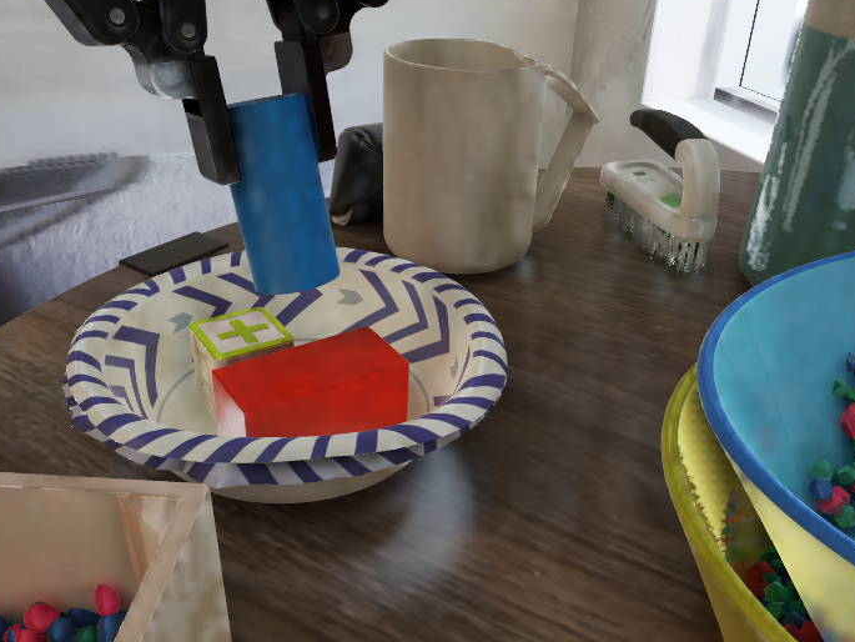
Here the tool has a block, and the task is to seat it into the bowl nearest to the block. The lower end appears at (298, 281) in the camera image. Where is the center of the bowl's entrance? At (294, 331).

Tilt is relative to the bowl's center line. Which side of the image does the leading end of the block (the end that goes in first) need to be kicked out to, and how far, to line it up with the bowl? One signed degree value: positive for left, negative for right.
9.3°
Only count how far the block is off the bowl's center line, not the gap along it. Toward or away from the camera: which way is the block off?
Away from the camera
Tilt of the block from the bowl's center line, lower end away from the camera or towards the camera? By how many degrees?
11.0 deg towards
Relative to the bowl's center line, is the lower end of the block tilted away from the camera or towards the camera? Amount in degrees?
11.0 deg towards
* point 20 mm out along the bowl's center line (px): (291, 280)
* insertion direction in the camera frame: [-0.03, 0.86, 0.51]
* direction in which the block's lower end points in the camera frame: [0.16, 0.92, 0.35]
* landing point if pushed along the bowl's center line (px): (300, 328)
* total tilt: 14.4 deg
